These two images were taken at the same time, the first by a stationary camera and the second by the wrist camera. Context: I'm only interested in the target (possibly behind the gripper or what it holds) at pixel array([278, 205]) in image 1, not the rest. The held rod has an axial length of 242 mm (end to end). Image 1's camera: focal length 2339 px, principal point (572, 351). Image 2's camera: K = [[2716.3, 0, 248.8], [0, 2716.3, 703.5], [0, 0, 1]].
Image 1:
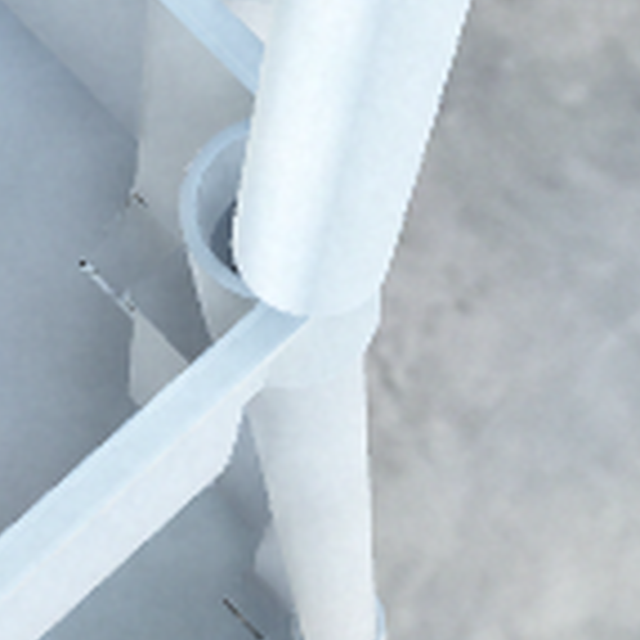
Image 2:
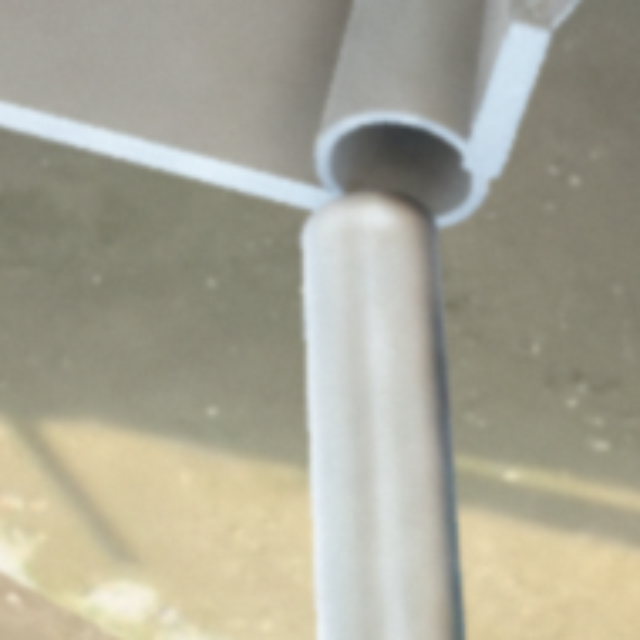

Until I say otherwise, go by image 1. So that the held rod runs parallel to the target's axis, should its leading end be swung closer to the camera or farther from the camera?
farther

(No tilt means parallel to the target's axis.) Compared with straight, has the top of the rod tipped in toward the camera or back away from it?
It has tipped 10 degrees back away from the camera.

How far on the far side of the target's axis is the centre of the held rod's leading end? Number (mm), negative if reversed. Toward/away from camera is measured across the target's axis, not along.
-5.6

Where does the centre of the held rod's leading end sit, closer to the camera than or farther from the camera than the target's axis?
closer

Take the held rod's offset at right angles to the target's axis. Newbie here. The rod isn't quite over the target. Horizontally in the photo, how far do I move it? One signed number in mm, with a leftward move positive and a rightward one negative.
+2.4 mm

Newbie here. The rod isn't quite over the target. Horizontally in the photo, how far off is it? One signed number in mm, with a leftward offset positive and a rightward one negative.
-2.4 mm
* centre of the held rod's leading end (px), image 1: (311, 247)
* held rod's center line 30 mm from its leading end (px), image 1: (354, 65)
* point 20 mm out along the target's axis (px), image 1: (267, 128)
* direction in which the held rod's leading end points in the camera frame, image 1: [-0.21, 0.43, 0.88]
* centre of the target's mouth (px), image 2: (400, 172)
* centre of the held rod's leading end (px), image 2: (370, 232)
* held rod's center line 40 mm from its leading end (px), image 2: (387, 557)
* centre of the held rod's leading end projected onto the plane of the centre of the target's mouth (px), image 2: (377, 204)
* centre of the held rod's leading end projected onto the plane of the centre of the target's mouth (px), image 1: (312, 260)

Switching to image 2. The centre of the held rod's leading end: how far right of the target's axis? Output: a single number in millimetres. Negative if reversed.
-1.6

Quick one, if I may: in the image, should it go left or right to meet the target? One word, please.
right

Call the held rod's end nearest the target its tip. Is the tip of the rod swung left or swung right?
It's swung left.
